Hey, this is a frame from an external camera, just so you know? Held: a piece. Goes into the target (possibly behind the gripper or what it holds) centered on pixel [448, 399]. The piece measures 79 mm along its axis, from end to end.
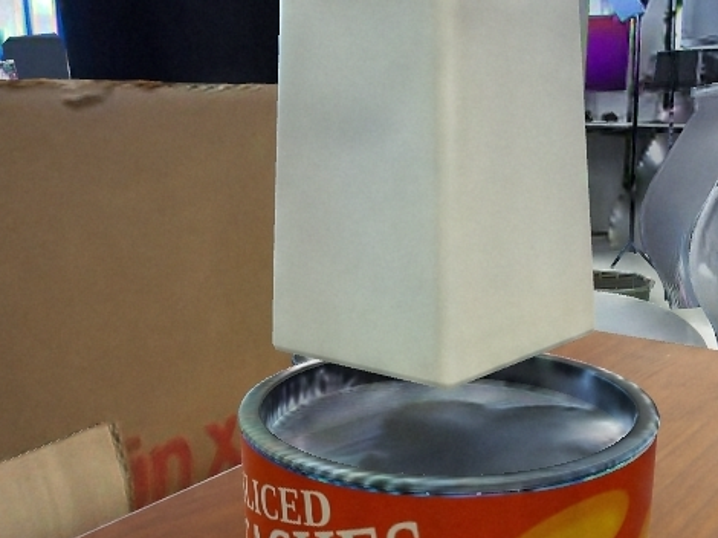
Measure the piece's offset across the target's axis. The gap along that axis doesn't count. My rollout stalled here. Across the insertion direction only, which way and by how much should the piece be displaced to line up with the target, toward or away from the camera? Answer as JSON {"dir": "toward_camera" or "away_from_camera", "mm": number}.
{"dir": "away_from_camera", "mm": 3.8}
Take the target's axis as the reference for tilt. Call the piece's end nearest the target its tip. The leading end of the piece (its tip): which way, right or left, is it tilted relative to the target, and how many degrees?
Right, 2.2°
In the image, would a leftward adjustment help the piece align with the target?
No
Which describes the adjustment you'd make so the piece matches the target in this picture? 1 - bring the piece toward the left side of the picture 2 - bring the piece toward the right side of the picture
2
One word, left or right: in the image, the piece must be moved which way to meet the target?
right
